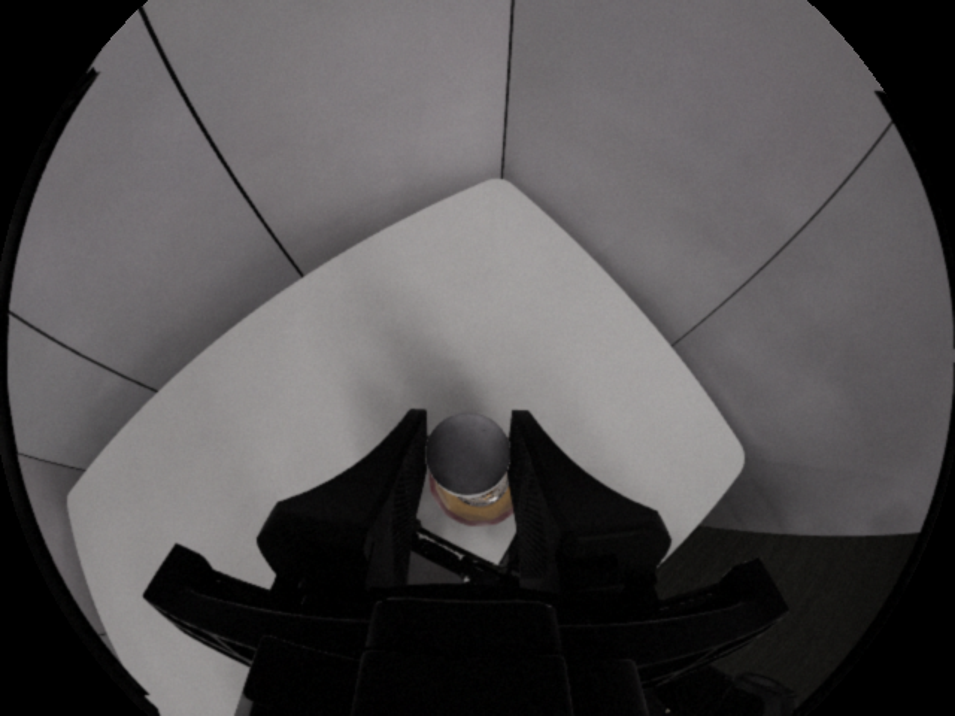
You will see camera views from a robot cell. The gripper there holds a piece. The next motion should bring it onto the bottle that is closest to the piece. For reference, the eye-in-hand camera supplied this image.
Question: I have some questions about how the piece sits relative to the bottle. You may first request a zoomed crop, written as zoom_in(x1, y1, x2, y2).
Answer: zoom_in(390, 370, 540, 520)
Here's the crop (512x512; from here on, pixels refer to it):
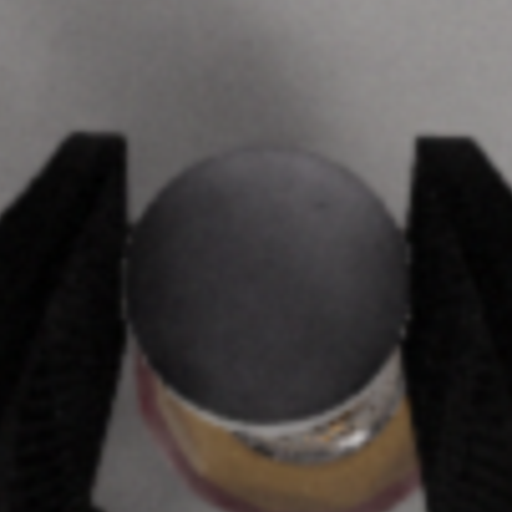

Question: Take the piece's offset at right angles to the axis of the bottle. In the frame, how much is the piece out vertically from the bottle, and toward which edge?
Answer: 6 mm, toward the top edge

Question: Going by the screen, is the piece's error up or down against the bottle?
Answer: The error is up on the screen.

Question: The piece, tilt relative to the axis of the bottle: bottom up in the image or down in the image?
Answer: Down

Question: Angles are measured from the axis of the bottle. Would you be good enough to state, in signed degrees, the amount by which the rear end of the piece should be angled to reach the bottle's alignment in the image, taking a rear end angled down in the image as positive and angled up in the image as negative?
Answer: +8°

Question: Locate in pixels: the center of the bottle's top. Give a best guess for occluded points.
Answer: [307, 358]

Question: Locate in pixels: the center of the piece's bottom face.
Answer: [269, 302]

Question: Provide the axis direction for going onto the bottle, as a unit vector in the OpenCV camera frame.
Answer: [0.00, 0.36, 0.93]

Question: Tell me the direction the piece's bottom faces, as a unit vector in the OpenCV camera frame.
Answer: [0.00, 0.48, 0.88]

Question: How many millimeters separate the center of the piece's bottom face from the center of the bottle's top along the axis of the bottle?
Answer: Unclear when looking along the axis: about 19 to 36 mm. A side view would help.

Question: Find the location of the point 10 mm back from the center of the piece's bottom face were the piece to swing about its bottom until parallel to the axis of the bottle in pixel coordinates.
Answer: [266, 296]

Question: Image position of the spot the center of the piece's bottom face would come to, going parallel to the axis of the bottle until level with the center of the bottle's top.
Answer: [274, 314]

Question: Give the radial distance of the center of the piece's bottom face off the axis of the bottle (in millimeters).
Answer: 7 mm
